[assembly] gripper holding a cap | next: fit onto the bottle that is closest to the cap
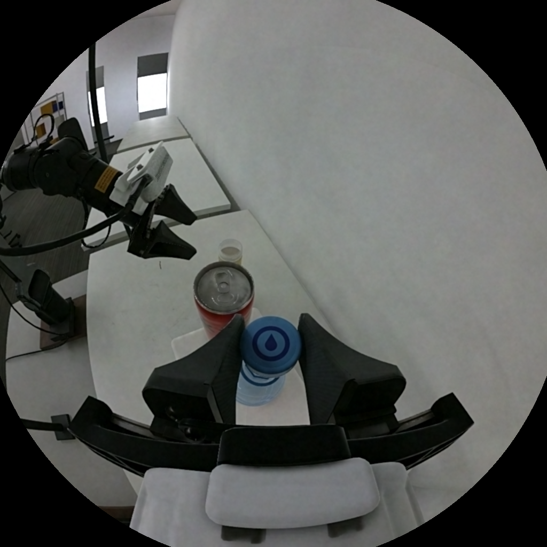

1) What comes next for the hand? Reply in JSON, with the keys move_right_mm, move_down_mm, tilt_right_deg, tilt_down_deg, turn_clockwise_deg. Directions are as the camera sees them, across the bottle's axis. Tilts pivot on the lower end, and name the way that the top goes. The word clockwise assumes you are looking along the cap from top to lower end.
{"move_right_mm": 0.3, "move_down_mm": 0.3, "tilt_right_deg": 8, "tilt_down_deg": 0, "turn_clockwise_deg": 0}
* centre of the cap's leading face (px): (270, 350)
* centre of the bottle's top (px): (263, 361)
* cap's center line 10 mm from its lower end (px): (270, 345)
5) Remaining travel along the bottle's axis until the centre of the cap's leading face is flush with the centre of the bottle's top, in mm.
Unclear when looking along the axis: about 21 to 36 mm. A side view would settle it.
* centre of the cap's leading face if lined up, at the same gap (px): (270, 350)
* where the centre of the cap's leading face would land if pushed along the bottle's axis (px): (262, 361)
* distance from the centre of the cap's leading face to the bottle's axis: 0.4 mm
